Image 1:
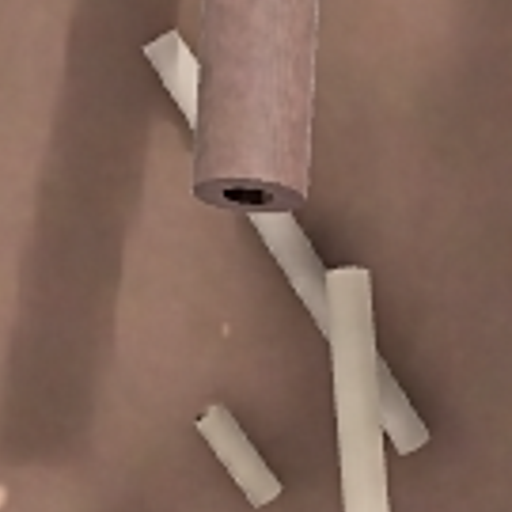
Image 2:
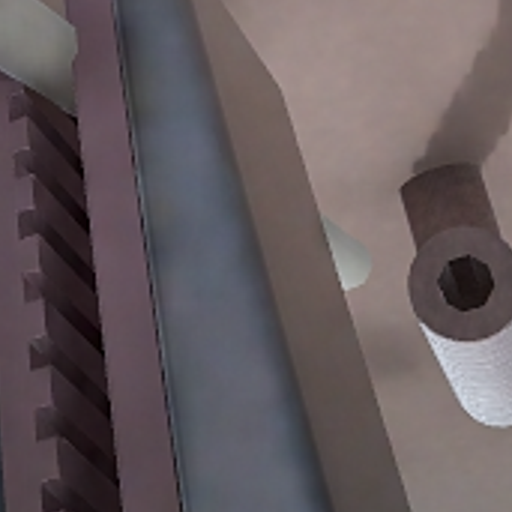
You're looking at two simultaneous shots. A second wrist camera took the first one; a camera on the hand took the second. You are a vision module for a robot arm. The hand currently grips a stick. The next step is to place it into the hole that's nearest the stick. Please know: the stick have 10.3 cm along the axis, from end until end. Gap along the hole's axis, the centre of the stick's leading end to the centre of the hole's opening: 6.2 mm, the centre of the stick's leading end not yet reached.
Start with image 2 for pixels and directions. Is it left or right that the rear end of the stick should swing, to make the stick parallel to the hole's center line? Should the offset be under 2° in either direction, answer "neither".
right
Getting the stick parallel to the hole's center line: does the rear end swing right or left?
right
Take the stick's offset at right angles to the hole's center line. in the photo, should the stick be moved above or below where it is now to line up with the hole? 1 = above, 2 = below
2
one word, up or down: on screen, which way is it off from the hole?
up
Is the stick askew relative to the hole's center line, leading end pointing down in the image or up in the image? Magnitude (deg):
up, 2°
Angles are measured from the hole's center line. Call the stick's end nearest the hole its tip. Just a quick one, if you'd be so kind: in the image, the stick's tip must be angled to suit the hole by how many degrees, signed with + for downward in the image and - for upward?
+2°
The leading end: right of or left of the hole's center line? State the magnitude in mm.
left, 10.2 mm
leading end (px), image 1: (347, 273)
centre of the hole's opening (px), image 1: (249, 196)
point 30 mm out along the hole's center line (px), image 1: (231, 501)
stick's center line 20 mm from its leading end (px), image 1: (363, 471)
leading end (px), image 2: (348, 264)
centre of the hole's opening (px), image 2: (466, 283)
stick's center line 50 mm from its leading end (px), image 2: (164, 136)
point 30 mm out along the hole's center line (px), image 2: (437, 203)
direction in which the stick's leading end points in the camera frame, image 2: [0.28, 0.33, 0.90]
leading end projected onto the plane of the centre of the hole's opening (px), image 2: (357, 279)
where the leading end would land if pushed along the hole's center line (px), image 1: (350, 213)
